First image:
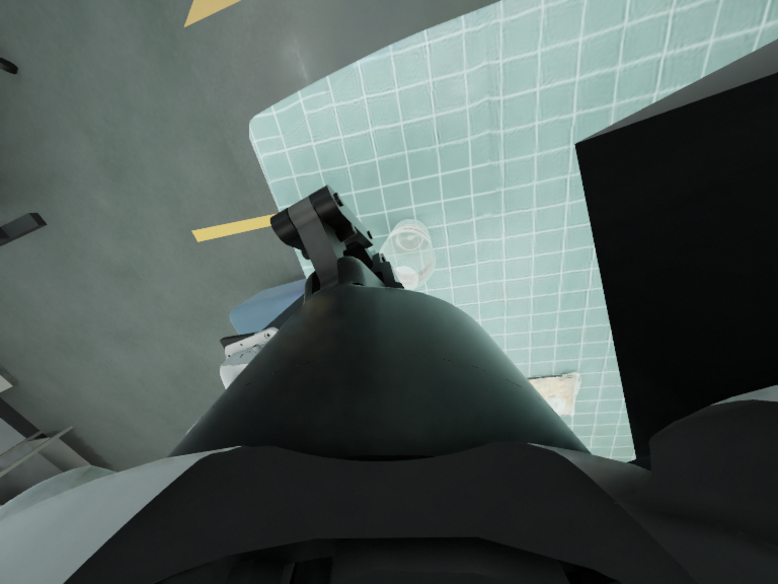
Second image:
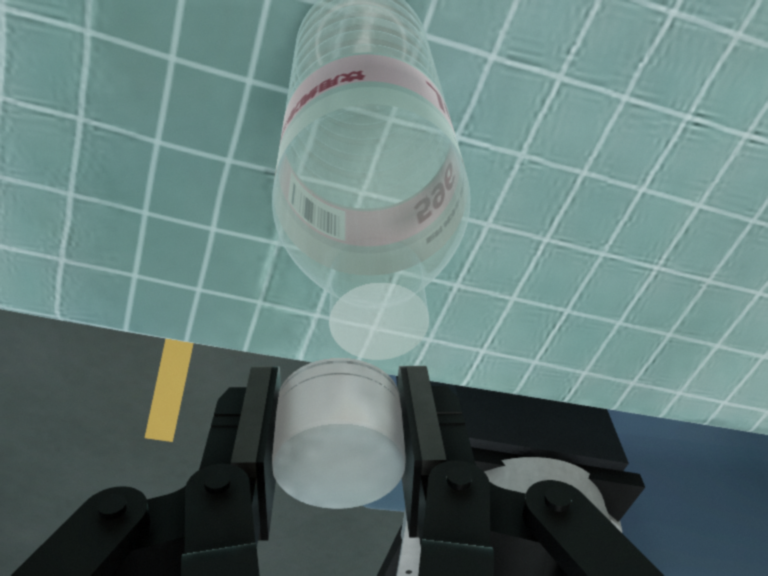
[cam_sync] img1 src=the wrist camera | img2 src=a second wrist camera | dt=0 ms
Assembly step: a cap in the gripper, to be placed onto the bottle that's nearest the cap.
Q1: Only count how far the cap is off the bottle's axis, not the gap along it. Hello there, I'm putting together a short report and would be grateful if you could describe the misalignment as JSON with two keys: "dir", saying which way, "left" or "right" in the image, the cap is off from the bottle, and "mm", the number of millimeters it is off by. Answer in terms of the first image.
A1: {"dir": "left", "mm": 16.0}
